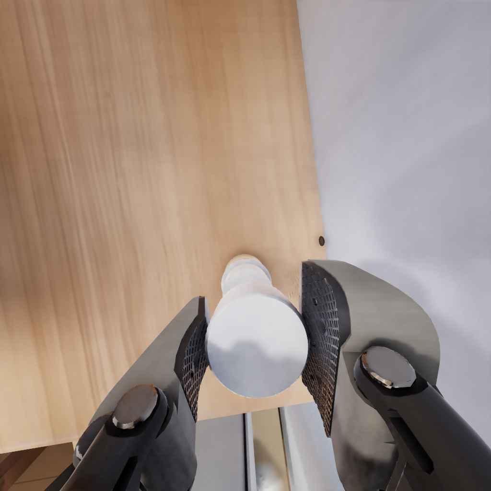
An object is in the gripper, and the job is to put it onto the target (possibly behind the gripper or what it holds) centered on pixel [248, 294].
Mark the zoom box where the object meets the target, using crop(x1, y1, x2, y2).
crop(180, 210, 350, 380)
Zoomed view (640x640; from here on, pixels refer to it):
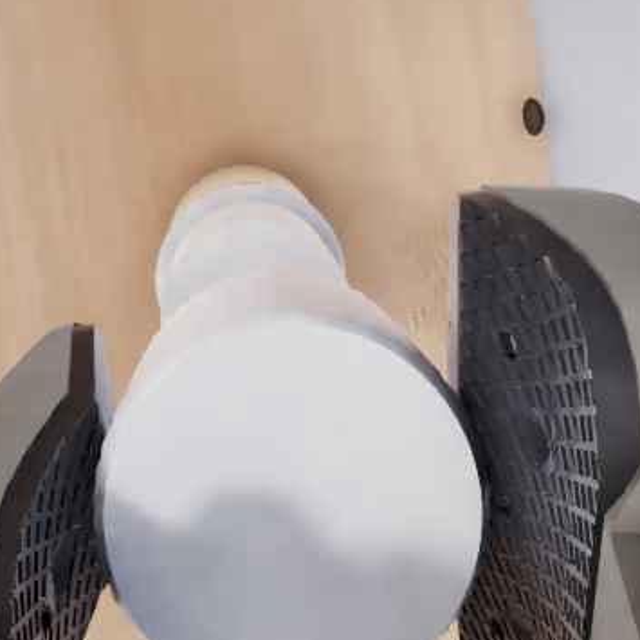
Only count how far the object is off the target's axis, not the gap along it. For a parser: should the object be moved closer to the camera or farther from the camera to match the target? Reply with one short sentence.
It should be moved closer to the camera.
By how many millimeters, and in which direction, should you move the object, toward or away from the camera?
3 mm toward the camera
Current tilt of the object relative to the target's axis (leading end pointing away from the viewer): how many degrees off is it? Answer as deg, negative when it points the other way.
4
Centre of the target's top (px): (257, 317)
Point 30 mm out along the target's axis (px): (270, 387)
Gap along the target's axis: 0.033 m
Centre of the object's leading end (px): (279, 418)
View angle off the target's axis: 17°
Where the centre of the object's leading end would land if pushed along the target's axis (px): (263, 333)
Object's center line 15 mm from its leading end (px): (286, 471)
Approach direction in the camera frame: [-0.04, -0.05, 1.00]
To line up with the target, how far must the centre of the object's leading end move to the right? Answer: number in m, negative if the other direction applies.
0.000
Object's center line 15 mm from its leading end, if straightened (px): (291, 482)
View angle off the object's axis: 20°
